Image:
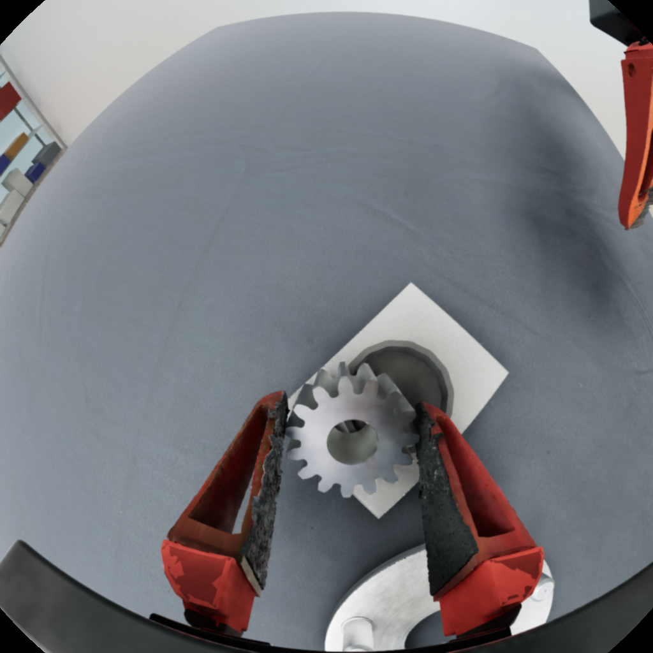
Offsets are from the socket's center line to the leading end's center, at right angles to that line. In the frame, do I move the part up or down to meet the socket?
up
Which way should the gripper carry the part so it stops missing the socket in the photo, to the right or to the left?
It should carry it to the right.
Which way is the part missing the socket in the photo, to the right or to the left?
It's missing it to the left.
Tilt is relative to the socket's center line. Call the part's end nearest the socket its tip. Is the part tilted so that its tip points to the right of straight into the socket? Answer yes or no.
no
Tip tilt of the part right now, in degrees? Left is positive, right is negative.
+2.4°
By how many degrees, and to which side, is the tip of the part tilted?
2.4° to the left
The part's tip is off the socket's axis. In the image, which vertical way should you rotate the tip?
Down
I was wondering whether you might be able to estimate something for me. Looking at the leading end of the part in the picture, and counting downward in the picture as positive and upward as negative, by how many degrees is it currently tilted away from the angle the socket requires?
-23.0°
